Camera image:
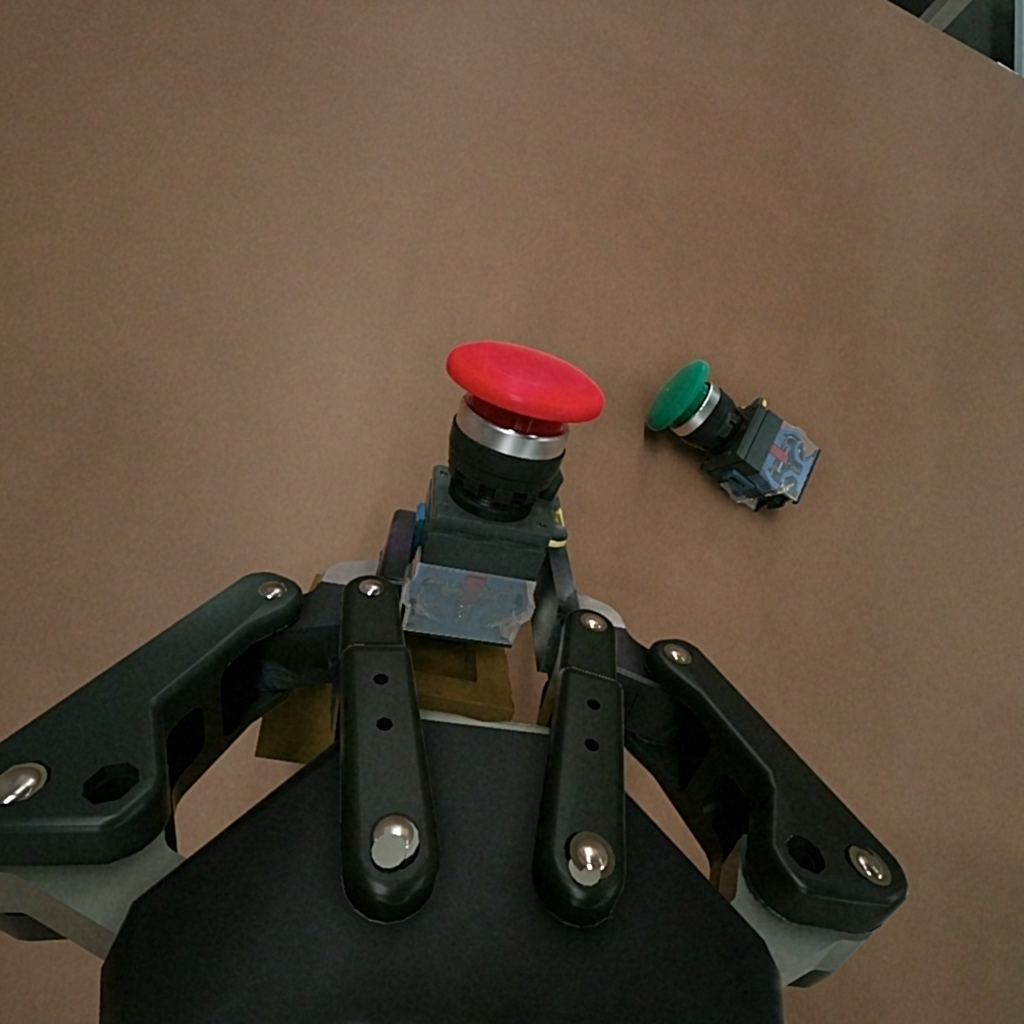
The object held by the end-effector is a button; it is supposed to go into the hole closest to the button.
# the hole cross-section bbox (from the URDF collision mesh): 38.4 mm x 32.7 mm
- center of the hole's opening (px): (414, 635)
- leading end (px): (455, 610)
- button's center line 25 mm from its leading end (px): (475, 545)
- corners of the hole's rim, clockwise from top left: (359, 594), (473, 619), (477, 682), (341, 656)
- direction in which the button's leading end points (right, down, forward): [-0.28, 0.83, 0.49]
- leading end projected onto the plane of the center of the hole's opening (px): (447, 637)

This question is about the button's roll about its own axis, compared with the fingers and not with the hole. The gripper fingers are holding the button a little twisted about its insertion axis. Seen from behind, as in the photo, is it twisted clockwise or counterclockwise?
Counterclockwise

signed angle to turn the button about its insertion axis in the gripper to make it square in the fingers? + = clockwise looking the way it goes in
+3.8°

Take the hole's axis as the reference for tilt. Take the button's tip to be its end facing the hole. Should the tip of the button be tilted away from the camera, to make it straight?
No

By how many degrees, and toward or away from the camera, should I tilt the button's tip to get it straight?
10.1 degrees, toward the camera.

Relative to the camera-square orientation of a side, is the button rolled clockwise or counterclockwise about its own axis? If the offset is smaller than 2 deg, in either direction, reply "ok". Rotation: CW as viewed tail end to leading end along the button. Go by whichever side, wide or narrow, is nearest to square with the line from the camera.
counterclockwise

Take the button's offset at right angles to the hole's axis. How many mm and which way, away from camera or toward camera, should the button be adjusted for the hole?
4.1 mm toward the camera.

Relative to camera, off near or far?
Far

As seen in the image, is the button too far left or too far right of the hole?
Too far right

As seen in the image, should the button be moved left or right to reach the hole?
Left

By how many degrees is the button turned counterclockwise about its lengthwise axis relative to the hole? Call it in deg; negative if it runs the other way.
3.0

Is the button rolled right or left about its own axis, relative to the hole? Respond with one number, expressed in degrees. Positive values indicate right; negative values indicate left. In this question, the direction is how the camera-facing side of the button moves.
3.0

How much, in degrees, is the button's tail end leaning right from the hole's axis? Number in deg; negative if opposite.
-0.8
